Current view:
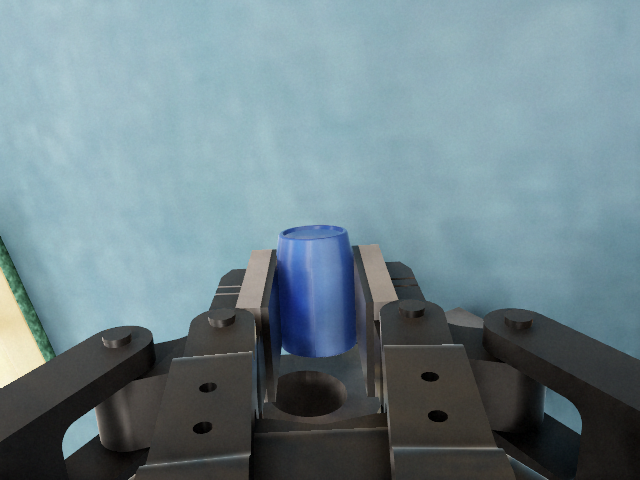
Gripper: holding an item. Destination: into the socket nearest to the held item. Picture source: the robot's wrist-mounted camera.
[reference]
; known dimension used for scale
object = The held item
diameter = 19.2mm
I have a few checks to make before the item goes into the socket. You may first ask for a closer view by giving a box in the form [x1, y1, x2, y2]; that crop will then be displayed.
[170, 150, 450, 430]
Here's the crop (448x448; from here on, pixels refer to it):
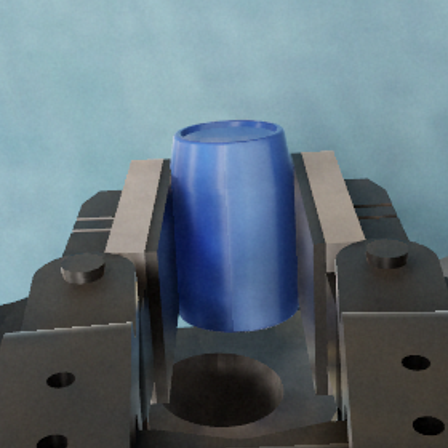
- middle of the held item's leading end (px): (238,308)
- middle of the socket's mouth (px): (220,387)
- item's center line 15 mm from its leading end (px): (233,218)
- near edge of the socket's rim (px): (218,427)
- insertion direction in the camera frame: [-0.03, 0.94, 0.35]
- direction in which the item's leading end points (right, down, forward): [0.05, 0.97, 0.22]
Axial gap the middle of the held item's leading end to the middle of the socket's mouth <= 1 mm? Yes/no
no
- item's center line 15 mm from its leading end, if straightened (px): (241,222)
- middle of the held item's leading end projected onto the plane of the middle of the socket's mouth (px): (236,365)
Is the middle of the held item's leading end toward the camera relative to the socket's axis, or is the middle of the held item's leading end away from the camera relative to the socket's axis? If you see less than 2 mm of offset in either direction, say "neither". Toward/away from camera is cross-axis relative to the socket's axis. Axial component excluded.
away
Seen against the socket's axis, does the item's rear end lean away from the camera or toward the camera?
away
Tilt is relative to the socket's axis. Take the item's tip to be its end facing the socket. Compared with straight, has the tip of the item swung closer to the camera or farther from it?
closer
